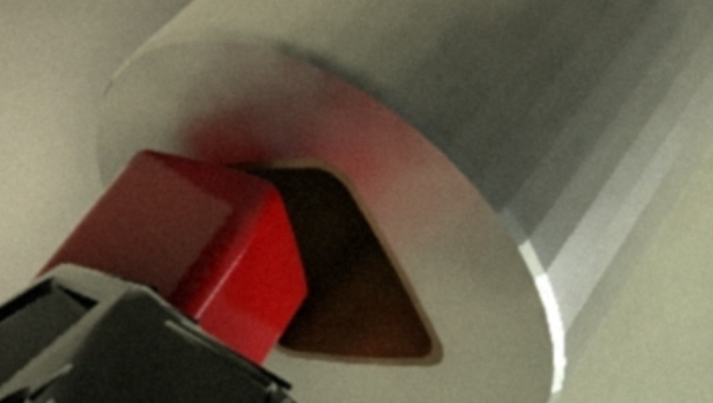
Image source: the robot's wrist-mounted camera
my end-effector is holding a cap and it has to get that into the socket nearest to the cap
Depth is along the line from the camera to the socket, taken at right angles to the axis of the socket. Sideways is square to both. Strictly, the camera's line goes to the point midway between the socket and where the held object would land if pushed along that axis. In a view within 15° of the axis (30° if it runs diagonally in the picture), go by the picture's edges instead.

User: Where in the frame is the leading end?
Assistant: x=222, y=221

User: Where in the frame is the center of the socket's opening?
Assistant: x=302, y=266

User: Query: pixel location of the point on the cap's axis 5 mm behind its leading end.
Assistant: x=180, y=279

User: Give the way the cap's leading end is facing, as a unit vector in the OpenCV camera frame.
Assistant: [0.52, -0.64, 0.57]

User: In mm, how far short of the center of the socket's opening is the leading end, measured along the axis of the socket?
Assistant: 1 mm

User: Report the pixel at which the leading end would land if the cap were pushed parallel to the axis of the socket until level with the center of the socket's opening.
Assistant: x=233, y=209

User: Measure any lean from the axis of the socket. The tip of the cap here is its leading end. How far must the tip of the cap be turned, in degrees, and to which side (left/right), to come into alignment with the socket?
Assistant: 6 degrees, right

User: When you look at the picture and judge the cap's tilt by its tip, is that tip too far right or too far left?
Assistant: The tip is too far left.

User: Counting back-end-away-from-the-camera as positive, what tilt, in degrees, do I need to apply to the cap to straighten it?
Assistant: -2 degrees

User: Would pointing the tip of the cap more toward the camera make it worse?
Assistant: Yes

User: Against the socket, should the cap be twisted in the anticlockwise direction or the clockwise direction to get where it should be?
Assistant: anticlockwise

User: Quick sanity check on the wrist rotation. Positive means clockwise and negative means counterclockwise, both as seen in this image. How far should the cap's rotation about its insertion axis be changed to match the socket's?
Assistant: -22°

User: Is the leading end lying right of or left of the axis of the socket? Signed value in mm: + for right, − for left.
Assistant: -6
